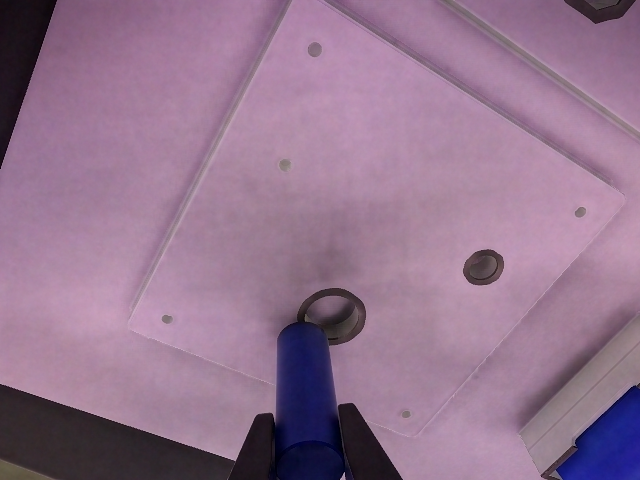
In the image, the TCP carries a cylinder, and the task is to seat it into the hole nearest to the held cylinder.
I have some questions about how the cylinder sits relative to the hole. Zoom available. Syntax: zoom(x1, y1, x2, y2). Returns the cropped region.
zoom(90, 160, 410, 480)
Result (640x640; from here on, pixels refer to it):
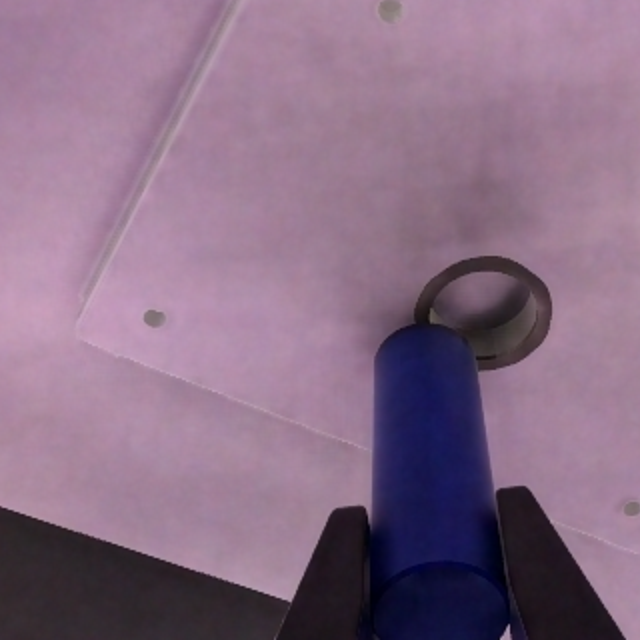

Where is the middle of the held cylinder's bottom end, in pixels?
(425, 364)

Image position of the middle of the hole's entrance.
(483, 316)

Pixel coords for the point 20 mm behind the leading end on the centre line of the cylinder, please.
(429, 446)

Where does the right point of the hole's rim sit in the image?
(538, 310)

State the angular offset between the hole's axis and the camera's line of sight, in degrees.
36

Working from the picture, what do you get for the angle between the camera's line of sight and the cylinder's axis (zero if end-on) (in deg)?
34

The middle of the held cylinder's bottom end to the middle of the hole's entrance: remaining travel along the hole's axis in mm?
2.8 mm

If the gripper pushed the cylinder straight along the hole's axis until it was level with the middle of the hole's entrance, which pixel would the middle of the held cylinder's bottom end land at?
(424, 353)

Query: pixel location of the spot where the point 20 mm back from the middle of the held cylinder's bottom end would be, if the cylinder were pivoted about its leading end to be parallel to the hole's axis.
(431, 455)

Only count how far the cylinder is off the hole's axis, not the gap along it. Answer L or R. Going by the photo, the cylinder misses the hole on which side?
L

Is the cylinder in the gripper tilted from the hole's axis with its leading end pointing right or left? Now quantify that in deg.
0 degrees

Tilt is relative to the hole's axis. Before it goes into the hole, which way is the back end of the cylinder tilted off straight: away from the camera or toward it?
The back end is tilted 4° toward the camera.

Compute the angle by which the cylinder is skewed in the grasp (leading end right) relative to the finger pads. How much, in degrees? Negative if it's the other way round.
1

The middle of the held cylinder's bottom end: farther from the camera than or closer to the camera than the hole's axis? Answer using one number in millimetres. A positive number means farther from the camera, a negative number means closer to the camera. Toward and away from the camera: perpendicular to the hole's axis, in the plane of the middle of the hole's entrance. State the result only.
5.9

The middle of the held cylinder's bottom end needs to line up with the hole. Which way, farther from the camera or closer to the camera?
closer
